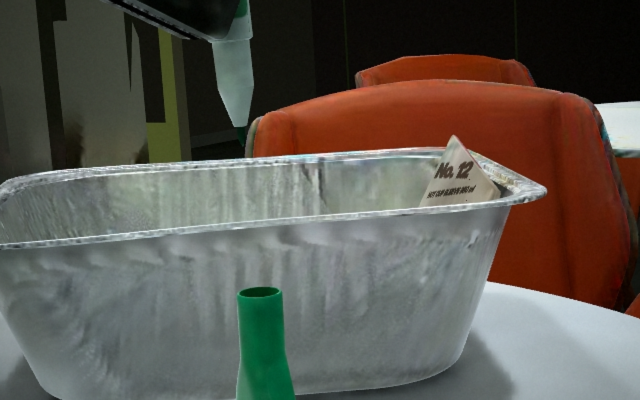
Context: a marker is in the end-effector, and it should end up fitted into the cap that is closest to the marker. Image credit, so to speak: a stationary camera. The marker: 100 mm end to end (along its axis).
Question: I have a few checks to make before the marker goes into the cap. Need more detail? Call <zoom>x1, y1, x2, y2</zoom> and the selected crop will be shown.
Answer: <zoom>70, 0, 420, 350</zoom>
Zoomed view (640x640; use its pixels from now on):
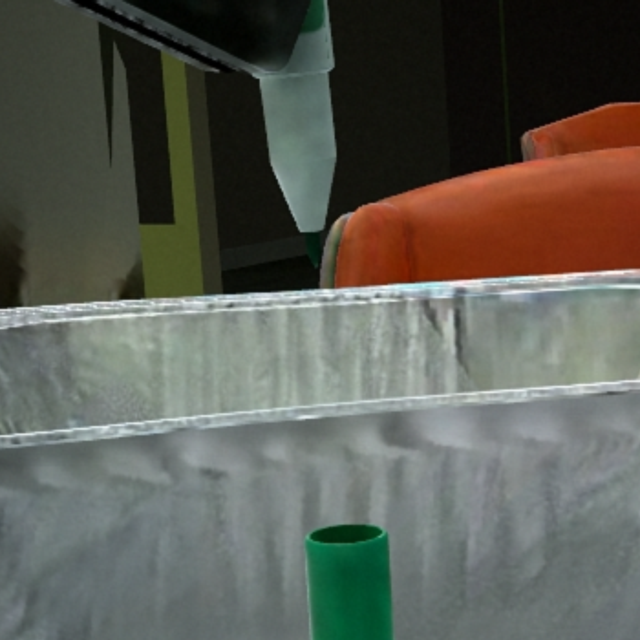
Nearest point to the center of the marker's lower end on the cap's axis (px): (329, 271)

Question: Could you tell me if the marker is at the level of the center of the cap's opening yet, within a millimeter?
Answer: No

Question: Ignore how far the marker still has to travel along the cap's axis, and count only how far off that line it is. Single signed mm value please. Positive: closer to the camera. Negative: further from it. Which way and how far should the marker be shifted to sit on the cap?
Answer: 3

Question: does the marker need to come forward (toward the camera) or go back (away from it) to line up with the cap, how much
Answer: forward, 3 mm
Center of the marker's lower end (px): (316, 269)
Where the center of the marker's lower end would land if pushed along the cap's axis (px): (333, 529)

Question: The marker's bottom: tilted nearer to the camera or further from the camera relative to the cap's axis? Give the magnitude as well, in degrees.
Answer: 2° further
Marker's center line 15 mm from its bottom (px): (302, 151)
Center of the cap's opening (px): (346, 534)
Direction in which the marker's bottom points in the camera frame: [0.10, 0.97, 0.21]
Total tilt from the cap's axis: 4°
